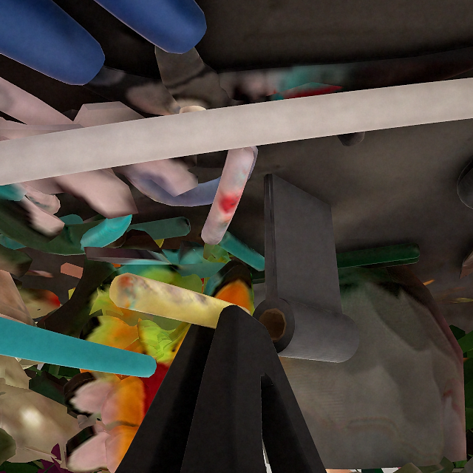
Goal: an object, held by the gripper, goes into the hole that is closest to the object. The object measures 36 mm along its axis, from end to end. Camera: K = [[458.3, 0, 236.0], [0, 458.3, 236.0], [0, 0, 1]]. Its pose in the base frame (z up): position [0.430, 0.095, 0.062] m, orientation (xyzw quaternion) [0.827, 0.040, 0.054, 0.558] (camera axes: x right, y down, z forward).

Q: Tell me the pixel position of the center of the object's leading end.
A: x=246, y=322

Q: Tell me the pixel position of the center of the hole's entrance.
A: x=271, y=325

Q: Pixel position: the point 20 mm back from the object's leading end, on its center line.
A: x=181, y=305

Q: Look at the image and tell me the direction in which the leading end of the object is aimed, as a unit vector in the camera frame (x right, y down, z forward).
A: [0.67, 0.30, 0.67]

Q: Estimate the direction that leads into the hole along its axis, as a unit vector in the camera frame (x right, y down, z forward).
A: [0.67, 0.25, 0.70]

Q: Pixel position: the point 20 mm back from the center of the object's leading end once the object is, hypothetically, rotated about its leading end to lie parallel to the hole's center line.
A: x=181, y=311

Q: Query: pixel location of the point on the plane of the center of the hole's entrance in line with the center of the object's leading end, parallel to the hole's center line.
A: x=265, y=325

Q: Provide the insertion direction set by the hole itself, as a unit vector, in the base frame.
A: [0.76, -0.65, 0.00]

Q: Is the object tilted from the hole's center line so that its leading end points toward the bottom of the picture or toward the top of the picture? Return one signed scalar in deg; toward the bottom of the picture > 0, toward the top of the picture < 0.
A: 3

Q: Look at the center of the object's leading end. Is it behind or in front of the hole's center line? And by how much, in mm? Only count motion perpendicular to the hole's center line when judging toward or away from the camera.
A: Behind, 1.9 mm

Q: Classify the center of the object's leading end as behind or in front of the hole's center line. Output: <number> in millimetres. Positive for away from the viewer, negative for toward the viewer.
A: 1.9

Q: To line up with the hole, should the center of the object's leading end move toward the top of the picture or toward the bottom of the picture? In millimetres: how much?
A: Up, 0.3 mm

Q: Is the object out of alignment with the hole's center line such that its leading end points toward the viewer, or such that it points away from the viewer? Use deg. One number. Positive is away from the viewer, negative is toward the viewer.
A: -1

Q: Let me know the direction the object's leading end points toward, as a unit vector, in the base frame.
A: [0.76, -0.65, 0.06]
